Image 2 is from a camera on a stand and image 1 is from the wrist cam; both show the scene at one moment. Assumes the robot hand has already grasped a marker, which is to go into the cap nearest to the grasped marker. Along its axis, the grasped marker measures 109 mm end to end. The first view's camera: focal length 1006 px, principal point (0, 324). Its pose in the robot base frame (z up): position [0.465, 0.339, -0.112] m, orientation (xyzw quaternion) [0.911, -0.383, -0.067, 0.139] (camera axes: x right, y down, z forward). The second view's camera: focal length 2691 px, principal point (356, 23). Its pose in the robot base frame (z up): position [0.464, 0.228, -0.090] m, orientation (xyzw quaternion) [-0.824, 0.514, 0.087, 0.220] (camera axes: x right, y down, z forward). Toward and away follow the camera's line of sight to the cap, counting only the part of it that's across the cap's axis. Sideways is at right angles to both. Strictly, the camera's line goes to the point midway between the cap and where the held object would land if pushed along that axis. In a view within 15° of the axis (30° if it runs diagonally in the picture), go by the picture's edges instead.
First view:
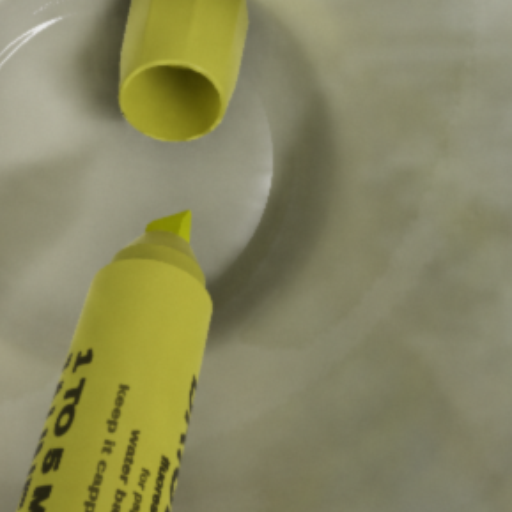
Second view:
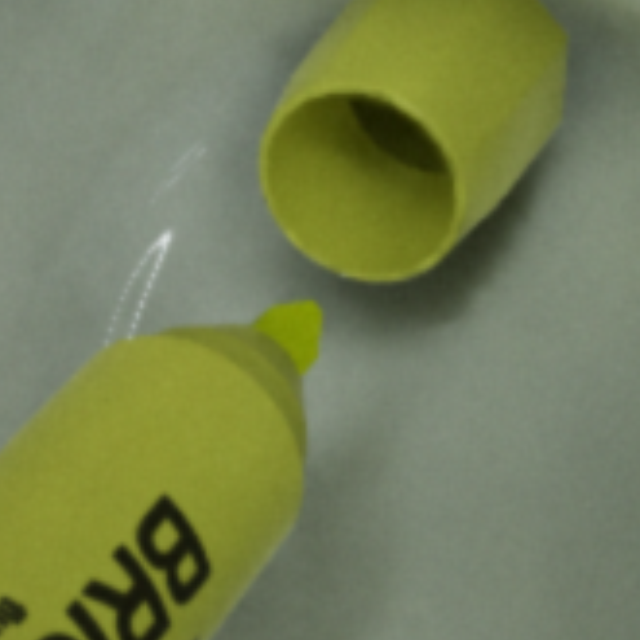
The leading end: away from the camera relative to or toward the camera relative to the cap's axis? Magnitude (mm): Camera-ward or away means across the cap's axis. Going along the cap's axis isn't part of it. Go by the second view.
3 mm toward
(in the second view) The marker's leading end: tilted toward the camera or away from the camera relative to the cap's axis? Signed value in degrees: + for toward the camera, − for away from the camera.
2.4
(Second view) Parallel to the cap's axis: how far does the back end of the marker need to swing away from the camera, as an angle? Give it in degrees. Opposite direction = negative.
-2.4
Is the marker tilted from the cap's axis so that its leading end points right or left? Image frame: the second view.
right
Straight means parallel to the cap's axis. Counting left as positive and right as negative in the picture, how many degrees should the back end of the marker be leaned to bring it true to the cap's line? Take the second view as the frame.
-2.6°
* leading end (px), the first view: (177, 212)
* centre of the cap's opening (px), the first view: (171, 103)
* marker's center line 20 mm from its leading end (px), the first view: (147, 324)
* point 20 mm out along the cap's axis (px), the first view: (152, 199)
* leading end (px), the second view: (299, 319)
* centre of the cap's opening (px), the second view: (359, 184)
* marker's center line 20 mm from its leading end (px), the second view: (158, 483)
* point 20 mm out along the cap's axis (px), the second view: (256, 318)
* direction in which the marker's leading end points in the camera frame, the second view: [0.40, -0.39, 0.83]
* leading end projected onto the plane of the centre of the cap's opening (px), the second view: (405, 176)
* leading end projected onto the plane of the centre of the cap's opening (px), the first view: (195, 109)
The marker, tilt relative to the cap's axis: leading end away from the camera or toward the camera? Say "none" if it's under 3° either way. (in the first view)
none
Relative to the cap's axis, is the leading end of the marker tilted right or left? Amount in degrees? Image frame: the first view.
3.4° right
